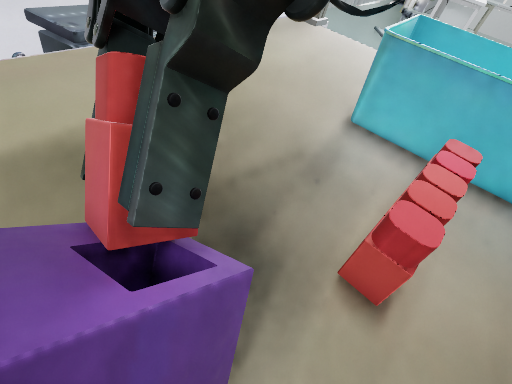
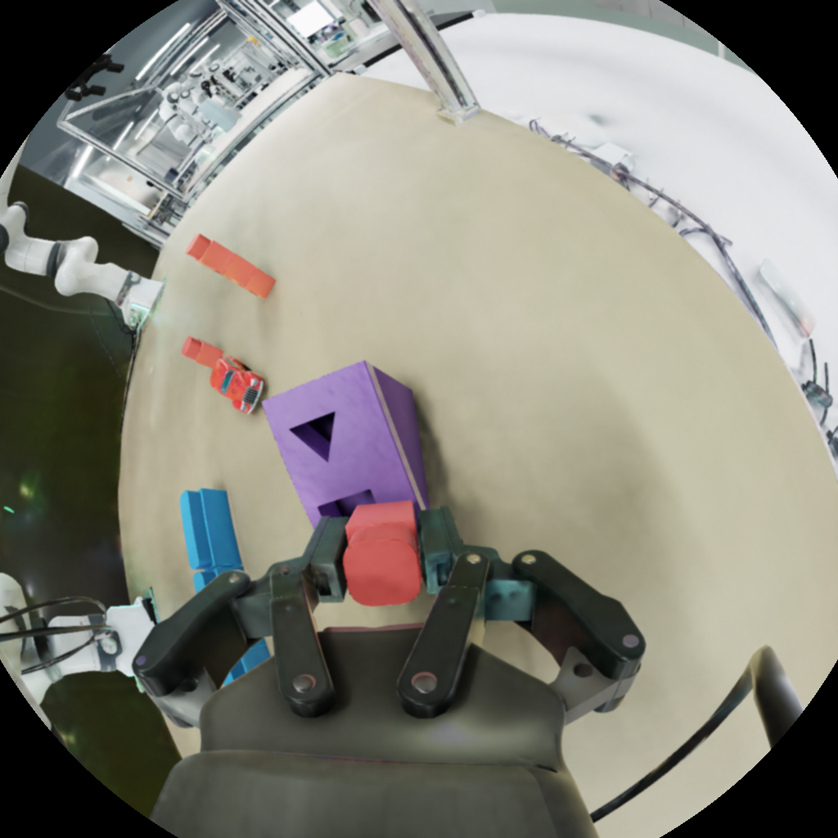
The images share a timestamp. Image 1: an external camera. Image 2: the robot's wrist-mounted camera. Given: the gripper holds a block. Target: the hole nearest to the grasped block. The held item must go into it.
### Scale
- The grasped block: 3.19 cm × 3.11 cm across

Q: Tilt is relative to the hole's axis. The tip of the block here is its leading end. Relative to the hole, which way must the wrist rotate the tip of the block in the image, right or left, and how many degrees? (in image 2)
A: Left, 2 degrees
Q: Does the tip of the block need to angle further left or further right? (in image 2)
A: Further left
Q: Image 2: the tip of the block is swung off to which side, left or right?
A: right
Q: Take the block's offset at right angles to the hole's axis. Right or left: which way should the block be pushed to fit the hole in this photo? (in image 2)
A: It should be pushed to the left.
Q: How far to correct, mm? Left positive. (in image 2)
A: 19.0 mm
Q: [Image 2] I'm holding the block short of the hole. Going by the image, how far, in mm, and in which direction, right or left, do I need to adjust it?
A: 19.0 mm, left
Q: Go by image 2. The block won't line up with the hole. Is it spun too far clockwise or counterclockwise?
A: It's spun 14° too far clockwise.
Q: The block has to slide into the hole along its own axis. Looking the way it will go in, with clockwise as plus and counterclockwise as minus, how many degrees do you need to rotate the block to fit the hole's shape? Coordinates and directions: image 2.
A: -14°
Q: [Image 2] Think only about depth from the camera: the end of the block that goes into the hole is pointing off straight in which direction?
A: Away from the camera
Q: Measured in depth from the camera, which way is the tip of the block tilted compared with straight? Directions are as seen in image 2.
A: Away from the camera
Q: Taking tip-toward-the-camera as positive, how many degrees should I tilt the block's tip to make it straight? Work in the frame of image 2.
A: 7 degrees
